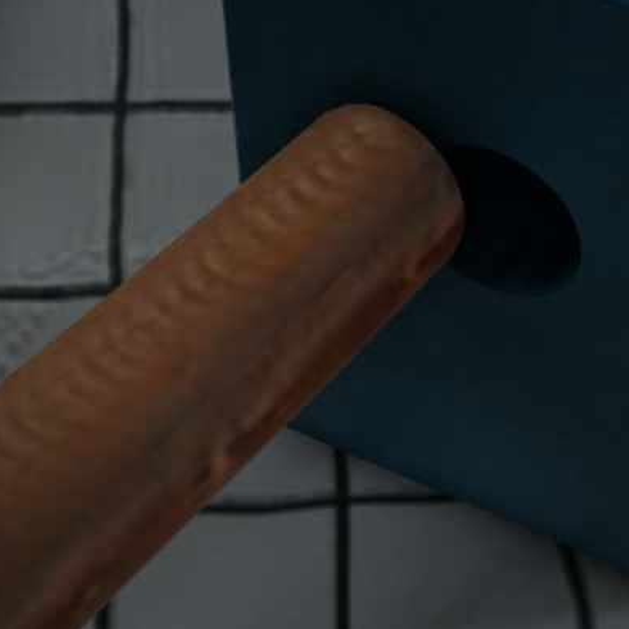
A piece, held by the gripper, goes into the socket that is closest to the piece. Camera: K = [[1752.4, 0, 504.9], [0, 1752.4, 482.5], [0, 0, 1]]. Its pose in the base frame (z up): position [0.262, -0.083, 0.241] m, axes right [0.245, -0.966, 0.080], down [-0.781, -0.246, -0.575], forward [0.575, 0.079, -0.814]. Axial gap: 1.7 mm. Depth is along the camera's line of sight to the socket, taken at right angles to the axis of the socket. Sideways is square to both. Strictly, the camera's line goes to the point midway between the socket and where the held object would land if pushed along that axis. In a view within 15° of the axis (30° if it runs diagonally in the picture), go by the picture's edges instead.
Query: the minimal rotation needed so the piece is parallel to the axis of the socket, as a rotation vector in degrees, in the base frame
[0, -1, 10]

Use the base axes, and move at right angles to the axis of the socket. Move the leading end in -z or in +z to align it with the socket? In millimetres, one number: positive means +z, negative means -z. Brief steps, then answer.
Move right ≈ 14.1 mm, along [-0.18, -0.91, -0.36]
Move away from the camera ≈ -2.6 mm, along [0.07, 0.36, -0.93]
z: 14.1 × -0.36 + -2.6 × -0.93 = -2.7 mm
Answer: -2.7

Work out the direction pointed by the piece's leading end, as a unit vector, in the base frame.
[0.93, -0.35, -0.03]

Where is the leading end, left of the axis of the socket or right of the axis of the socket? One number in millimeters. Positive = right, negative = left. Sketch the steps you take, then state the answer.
Leading end at (394, 179), socket at (492, 223)
Gap along the axis ≈ 1.7 mm
Pushed straight in, it lands at (400, 171)
Its miss has a component of 104.5 px left
Scale that way ≈ 7.41 px/mm
Offset = 104.5 / 7.41 = 14.1 mm
Answer: -14.1

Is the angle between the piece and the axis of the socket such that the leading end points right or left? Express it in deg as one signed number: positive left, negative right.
-9

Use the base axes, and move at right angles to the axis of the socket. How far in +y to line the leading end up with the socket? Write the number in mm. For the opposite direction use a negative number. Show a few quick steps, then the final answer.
Move right ≈ 14.1 mm, along [-0.18, -0.91, -0.36]
Move away from the camera ≈ -2.6 mm, along [0.07, 0.36, -0.93]
y: 14.1 × -0.91 + -2.6 × 0.36 = -13.8 mm
Answer: -13.8
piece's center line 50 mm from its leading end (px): (144, 402)
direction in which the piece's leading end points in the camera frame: [0.57, -0.63, 0.53]
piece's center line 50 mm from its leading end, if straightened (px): (201, 439)
